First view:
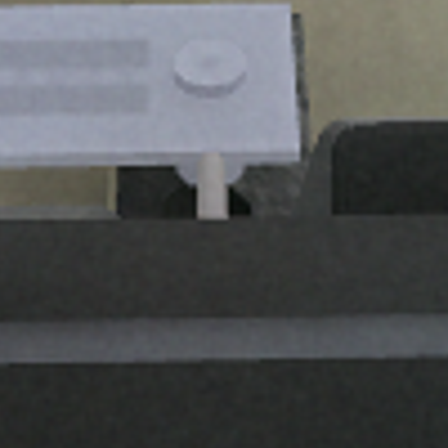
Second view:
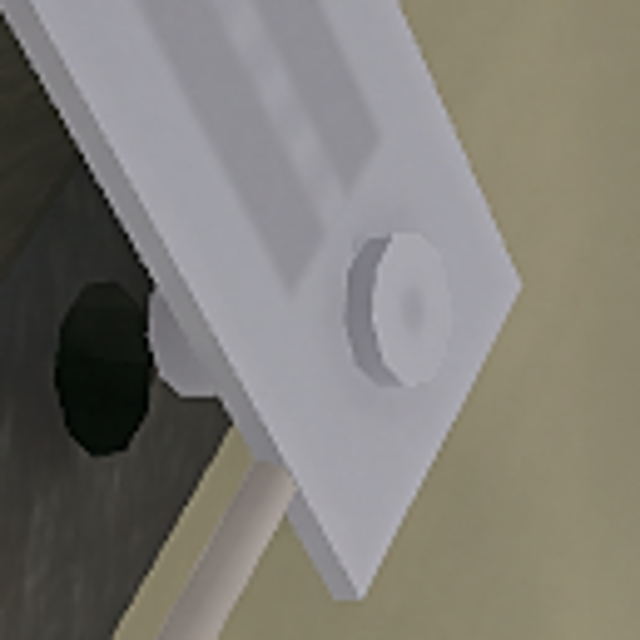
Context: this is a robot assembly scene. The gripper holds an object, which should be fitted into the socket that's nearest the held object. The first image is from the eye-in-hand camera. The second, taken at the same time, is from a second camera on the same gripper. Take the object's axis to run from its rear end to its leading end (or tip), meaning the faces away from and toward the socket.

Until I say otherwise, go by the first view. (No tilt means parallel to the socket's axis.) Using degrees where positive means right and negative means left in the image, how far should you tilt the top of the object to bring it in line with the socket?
5°
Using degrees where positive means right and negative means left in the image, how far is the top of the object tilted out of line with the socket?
-5°
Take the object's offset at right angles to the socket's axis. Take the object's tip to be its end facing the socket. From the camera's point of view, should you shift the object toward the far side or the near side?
The near side
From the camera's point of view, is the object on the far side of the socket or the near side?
The far side
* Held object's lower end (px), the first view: (210, 165)
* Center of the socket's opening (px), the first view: (207, 212)
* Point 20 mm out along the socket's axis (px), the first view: (226, 37)
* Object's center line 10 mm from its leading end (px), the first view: (209, 78)
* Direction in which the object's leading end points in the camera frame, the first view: [-0.01, 0.83, 0.56]
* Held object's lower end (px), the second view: (187, 329)
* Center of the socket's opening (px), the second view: (105, 369)
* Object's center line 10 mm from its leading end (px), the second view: (374, 312)
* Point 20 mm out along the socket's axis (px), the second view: (504, 372)
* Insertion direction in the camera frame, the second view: [-0.80, -0.12, 0.59]
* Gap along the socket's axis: 3.1 mm
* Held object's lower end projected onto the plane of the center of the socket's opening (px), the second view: (130, 329)
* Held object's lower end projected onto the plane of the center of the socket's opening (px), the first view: (207, 191)
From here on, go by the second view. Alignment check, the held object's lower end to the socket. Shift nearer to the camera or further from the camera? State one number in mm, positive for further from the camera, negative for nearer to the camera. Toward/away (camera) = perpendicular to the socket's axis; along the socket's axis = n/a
-2.1
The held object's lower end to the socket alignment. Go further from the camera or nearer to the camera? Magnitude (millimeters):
Nearer, 2.1 mm
